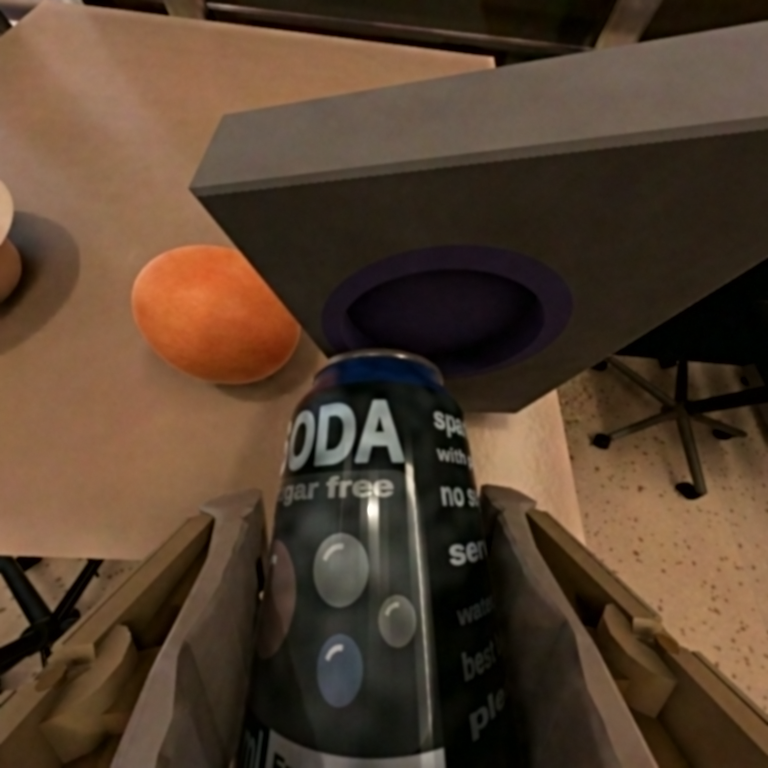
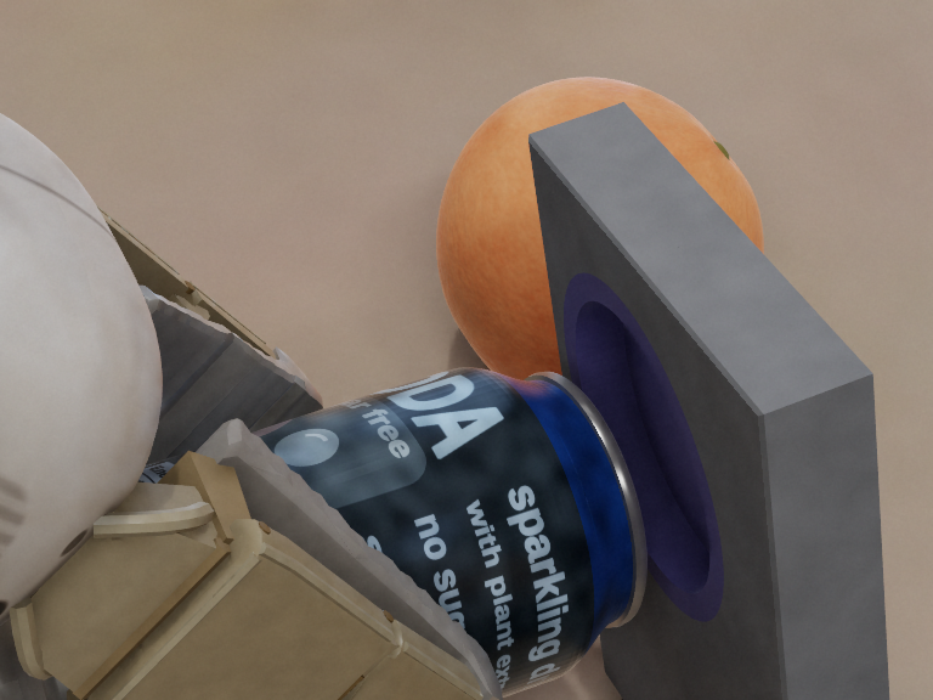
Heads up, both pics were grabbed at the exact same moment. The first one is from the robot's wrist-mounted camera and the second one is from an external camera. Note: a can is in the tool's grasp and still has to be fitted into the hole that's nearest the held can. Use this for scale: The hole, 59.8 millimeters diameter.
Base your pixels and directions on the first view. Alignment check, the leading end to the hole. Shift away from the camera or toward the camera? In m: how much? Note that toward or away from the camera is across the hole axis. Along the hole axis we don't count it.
0.0294 m toward
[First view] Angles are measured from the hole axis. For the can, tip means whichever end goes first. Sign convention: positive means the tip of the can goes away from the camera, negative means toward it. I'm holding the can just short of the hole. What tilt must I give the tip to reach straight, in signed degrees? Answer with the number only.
-8.3
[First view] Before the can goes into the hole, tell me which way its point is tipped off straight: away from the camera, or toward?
Away
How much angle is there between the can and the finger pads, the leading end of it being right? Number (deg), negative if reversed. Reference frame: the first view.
0.3
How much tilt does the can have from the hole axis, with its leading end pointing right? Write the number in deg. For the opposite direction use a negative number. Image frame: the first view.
-4.6
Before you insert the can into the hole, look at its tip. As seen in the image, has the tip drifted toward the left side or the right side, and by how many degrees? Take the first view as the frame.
The left side, 4.6 degrees
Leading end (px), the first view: (378, 384)
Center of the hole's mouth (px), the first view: (434, 340)
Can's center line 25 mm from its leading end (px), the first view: (378, 442)
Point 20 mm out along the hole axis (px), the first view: (435, 401)
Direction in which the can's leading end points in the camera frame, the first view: [-0.01, -0.88, 0.47]
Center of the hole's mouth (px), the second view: (640, 447)
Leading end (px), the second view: (582, 497)
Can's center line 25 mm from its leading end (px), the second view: (474, 533)
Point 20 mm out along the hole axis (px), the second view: (545, 482)
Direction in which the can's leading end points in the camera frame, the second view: [0.89, -0.27, 0.37]
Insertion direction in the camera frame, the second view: [0.92, -0.33, 0.22]
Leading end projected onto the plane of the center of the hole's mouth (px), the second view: (606, 488)
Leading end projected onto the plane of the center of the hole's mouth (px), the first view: (378, 373)
